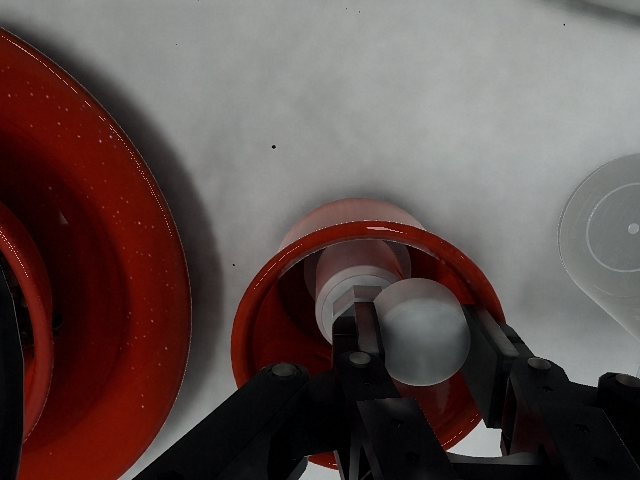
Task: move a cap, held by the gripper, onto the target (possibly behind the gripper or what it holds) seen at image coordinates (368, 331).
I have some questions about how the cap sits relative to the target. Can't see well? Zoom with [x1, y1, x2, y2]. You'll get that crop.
[300, 190, 550, 440]
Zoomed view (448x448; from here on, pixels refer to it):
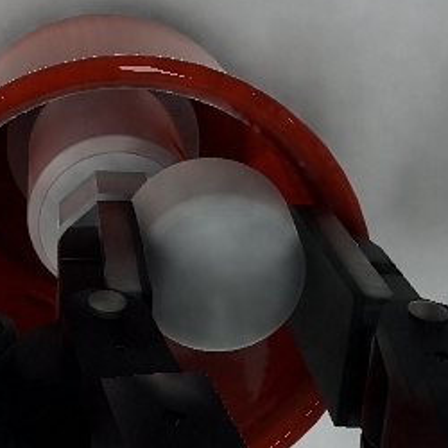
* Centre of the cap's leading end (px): (205, 239)
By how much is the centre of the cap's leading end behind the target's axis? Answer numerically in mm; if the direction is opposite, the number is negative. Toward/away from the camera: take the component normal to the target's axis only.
-1.9
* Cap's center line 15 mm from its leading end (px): (220, 278)
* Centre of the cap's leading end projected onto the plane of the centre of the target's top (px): (200, 224)
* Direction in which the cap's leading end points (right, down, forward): [0.02, -0.28, 0.96]
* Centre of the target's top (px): (122, 253)
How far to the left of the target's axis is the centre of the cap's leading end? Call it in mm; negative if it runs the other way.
-15.9
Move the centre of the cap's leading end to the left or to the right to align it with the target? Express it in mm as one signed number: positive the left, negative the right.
15.9
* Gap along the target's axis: 6.7 mm
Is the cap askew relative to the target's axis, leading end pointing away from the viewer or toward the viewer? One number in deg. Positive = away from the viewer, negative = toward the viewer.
-1
